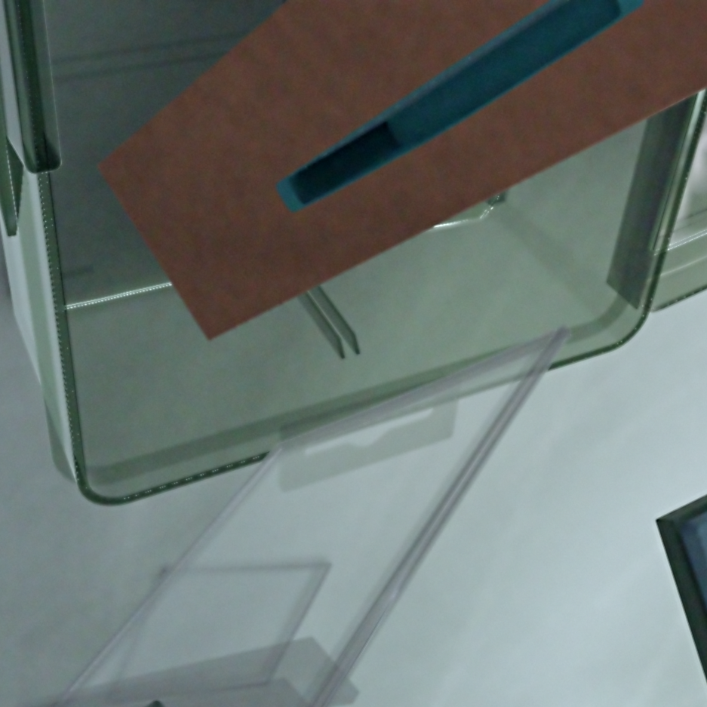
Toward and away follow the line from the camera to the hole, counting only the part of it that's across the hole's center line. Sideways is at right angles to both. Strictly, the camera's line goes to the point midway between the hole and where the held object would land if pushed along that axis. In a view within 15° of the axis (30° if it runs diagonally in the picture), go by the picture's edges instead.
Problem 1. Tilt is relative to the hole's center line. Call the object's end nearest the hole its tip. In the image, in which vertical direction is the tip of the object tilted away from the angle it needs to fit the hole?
Up
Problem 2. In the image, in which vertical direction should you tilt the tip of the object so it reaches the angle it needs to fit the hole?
Down
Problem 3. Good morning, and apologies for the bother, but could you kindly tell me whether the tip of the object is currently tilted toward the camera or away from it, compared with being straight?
Away
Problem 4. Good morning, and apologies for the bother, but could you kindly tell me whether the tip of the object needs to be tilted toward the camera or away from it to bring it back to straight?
Toward
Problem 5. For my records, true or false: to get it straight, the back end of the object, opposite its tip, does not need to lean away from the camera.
False
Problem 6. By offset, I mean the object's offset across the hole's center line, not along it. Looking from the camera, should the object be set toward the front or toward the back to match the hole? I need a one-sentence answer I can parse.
It should be set toward the front.
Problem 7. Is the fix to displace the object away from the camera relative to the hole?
No
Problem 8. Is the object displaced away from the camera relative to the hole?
Yes
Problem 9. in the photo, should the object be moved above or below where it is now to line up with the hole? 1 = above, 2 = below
1
